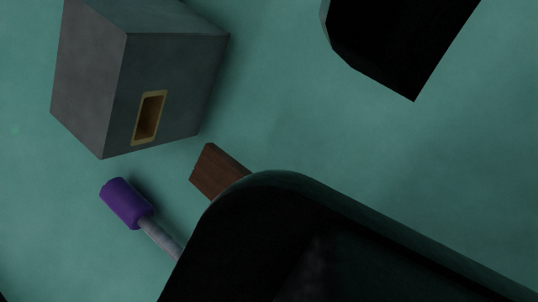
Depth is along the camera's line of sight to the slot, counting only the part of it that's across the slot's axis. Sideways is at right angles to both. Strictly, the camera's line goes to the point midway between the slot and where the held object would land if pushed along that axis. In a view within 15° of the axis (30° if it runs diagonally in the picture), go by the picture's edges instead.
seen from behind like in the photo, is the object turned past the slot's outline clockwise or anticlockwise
clockwise

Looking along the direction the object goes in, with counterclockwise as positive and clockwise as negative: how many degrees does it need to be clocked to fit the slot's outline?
9°

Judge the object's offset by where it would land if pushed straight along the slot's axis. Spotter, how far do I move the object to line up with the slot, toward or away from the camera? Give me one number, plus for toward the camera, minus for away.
+3.4 mm

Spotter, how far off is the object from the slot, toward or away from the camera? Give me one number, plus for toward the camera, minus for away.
-3.4 mm

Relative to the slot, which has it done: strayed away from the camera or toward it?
away
